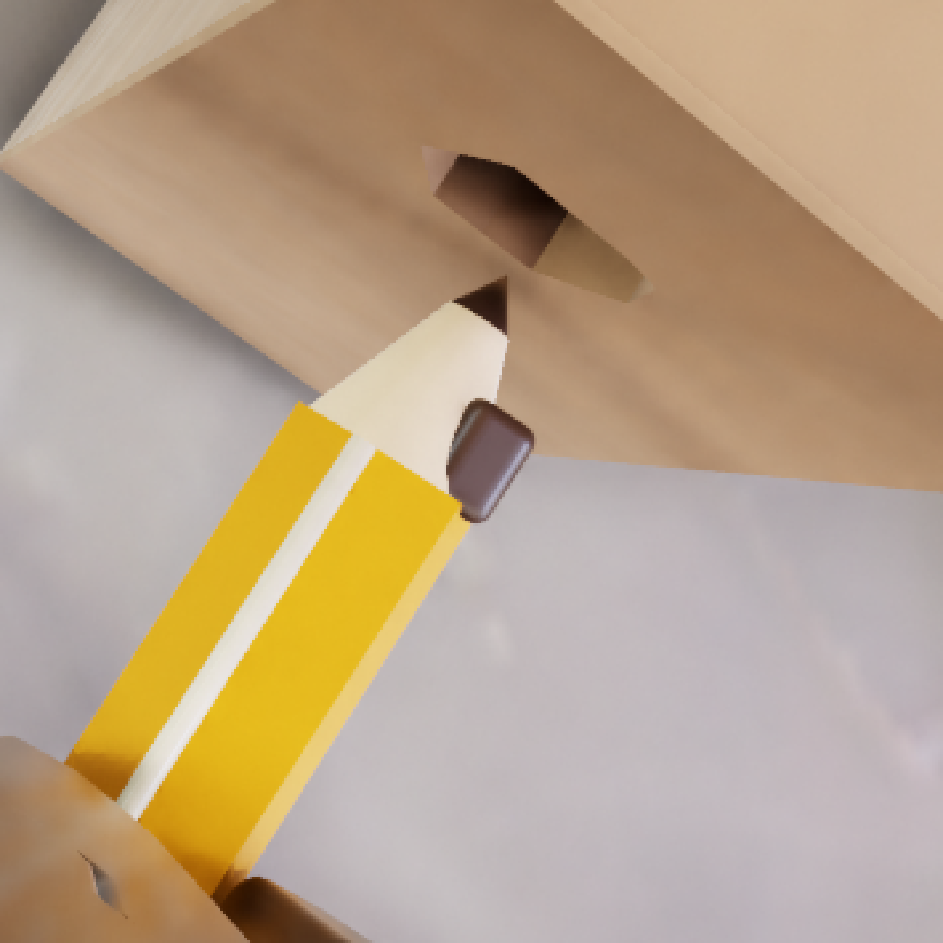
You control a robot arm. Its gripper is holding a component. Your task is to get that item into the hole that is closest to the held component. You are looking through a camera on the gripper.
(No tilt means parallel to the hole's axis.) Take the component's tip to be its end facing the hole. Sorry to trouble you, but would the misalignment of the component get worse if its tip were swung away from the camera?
No
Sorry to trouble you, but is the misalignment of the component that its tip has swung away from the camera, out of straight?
No
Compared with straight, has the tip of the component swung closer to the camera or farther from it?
closer
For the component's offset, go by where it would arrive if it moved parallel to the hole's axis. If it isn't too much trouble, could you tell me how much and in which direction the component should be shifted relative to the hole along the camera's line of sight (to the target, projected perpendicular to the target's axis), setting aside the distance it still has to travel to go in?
8.7 mm toward the camera
